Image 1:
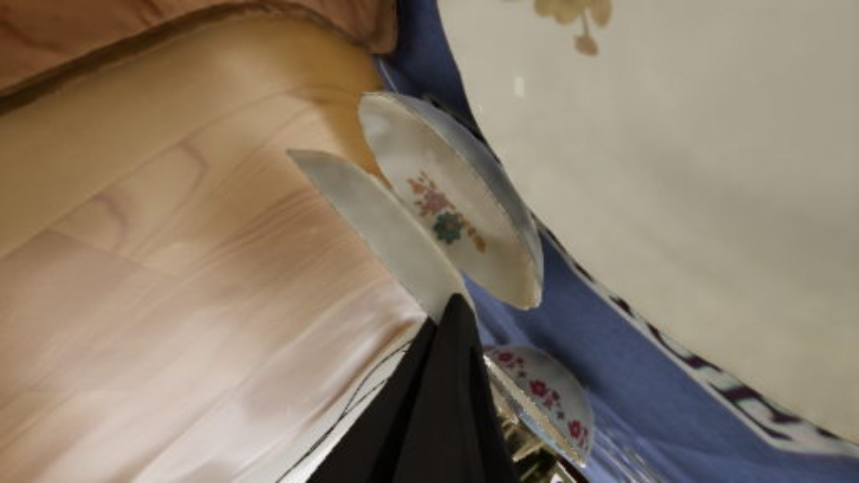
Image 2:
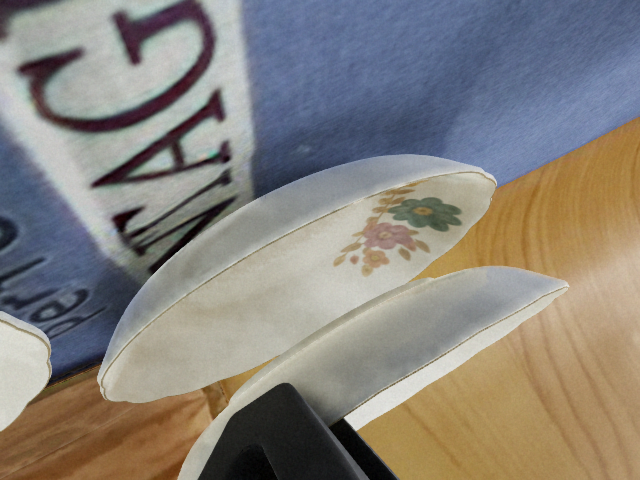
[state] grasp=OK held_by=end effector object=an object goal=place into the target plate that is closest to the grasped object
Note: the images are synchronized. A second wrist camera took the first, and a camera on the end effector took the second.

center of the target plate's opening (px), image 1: (440, 211)
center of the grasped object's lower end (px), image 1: (415, 230)
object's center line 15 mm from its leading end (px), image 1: (389, 252)
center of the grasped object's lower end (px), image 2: (334, 344)
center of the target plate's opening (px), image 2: (308, 298)
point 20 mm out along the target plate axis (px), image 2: (344, 364)
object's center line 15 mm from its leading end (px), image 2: (364, 394)
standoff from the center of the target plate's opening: 14.0 mm
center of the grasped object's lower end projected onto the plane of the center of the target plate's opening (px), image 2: (309, 298)
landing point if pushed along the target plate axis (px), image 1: (439, 210)
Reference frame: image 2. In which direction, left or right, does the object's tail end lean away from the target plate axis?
right
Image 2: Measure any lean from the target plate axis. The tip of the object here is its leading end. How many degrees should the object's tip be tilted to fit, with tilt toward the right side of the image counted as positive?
3°
